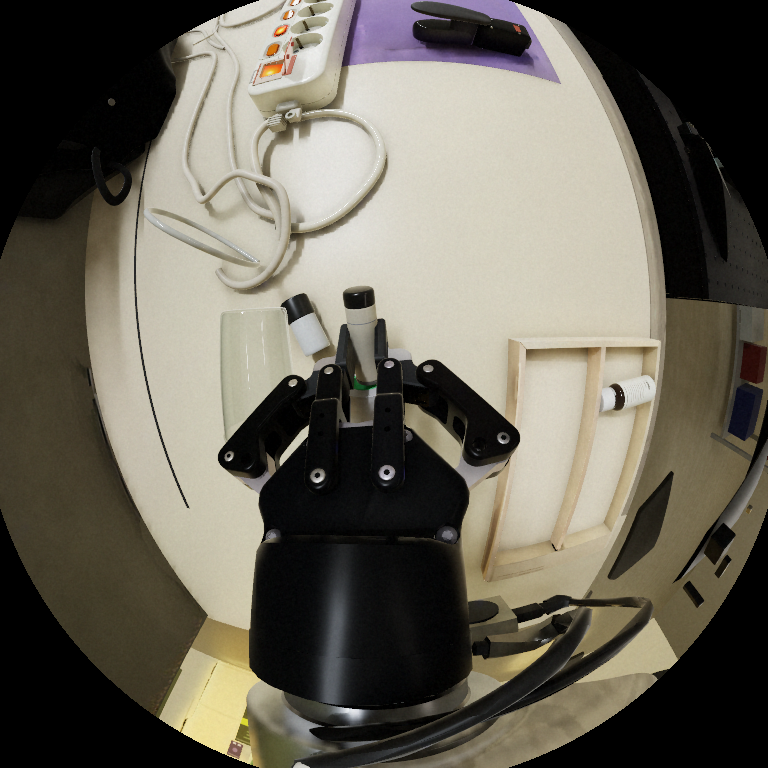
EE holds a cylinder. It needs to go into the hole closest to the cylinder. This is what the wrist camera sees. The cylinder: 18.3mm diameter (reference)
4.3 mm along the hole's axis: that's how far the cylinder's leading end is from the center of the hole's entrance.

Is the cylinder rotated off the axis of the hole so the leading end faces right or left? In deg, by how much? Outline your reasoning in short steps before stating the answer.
Leading end at (369, 378)
50 mm back along its center line: (360, 305)
If it were straight, that would be at (355, 305)
The difference has a component of 4.6 px right
At about 1.72 px/mm, that's 4.6 / 1.72 = 2.7 mm
Its rear end leans asin(2.7 / 50) = 3° that way, so its leading end points left
Final answer: 3° left
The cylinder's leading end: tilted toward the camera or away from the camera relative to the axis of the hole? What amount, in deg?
2° away
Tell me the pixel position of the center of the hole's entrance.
(367, 380)
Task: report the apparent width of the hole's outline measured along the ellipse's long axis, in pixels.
31
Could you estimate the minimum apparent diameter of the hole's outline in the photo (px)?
16
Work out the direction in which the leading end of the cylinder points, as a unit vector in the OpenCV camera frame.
[0.09, 0.82, 0.56]
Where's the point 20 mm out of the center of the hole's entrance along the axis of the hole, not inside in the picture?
(362, 354)
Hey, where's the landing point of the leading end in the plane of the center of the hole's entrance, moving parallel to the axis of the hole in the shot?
(370, 383)
